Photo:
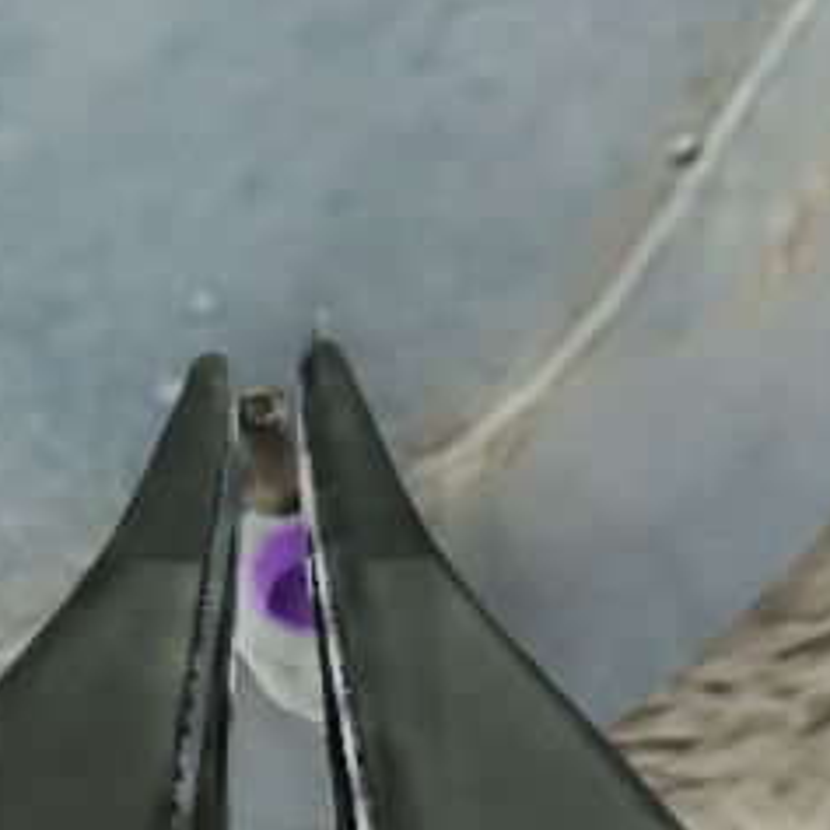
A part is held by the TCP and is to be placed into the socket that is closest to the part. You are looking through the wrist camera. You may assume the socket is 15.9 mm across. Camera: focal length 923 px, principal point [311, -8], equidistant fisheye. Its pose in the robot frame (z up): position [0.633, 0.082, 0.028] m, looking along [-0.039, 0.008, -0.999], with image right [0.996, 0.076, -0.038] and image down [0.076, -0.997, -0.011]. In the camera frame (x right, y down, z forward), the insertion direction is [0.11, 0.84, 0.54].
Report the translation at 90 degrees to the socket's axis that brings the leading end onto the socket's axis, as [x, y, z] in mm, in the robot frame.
[2.8, -3.9, 6.7]
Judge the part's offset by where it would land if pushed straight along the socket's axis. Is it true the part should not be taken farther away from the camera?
Yes
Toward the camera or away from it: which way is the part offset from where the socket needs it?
Away
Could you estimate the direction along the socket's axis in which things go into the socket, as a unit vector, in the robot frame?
[0.15, -0.82, -0.55]
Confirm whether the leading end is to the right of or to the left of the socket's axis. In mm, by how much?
0 mm
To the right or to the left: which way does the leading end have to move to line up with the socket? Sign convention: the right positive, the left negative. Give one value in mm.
0
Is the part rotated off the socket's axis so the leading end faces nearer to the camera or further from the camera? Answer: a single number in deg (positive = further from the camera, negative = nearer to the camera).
0
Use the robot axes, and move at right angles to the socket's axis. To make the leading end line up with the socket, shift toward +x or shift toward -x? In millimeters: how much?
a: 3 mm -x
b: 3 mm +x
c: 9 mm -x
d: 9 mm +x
b
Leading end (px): [284, 489]
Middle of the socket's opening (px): [311, 574]
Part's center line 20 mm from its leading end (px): [262, 413]
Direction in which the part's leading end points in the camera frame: [0.10, 0.84, 0.53]
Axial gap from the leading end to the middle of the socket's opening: 12 mm
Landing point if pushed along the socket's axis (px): [295, 525]
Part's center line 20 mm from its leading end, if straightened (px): [261, 413]
